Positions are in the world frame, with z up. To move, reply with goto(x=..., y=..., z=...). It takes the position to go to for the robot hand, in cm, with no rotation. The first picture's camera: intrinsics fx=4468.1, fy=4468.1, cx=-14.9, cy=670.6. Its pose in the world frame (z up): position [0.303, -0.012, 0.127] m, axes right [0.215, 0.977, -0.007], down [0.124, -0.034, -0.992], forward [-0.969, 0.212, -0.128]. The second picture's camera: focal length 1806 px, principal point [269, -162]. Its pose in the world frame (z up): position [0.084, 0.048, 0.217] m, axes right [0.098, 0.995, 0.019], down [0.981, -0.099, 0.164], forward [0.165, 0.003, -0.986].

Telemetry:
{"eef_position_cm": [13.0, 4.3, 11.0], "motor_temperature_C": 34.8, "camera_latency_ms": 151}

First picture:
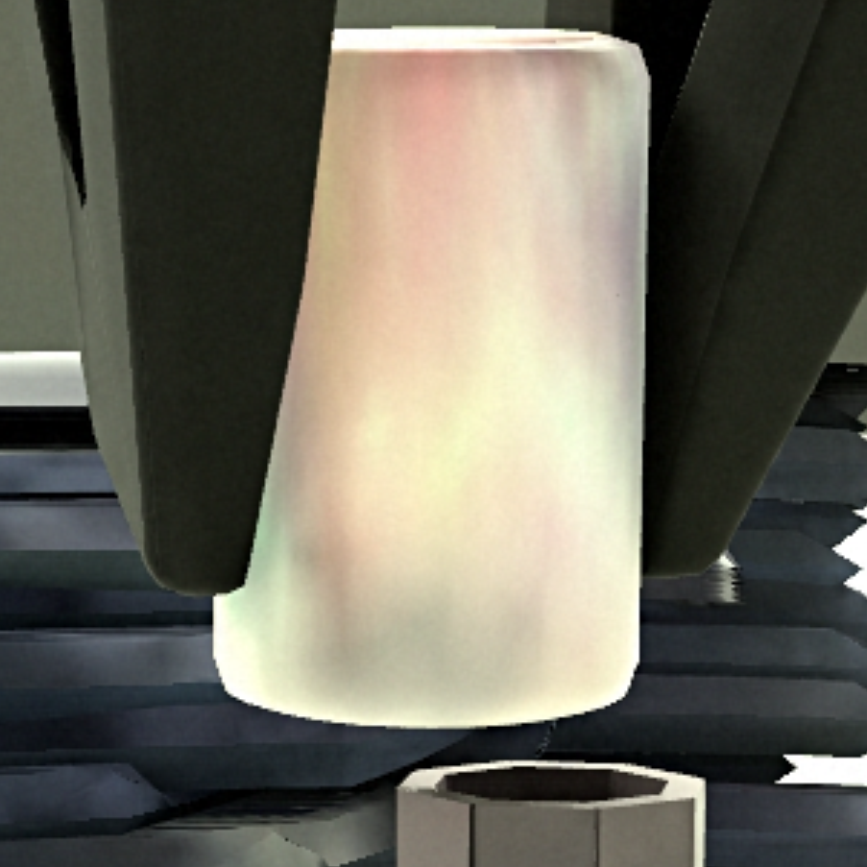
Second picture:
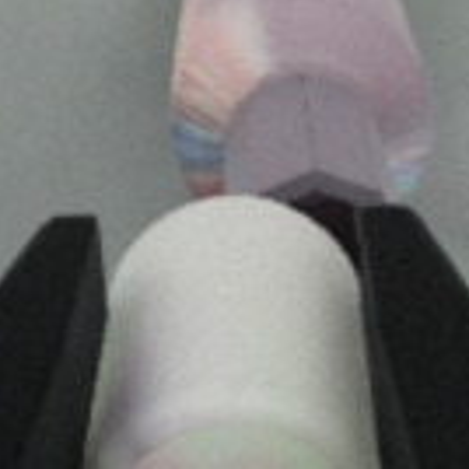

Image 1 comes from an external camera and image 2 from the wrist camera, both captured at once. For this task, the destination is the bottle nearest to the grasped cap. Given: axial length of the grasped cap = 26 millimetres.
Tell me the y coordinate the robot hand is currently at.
4.3 cm

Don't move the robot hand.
goto(x=13.0, y=4.3, z=11.0)

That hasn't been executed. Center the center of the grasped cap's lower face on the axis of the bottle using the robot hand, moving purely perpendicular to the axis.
goto(x=12.9, y=4.9, z=11.0)
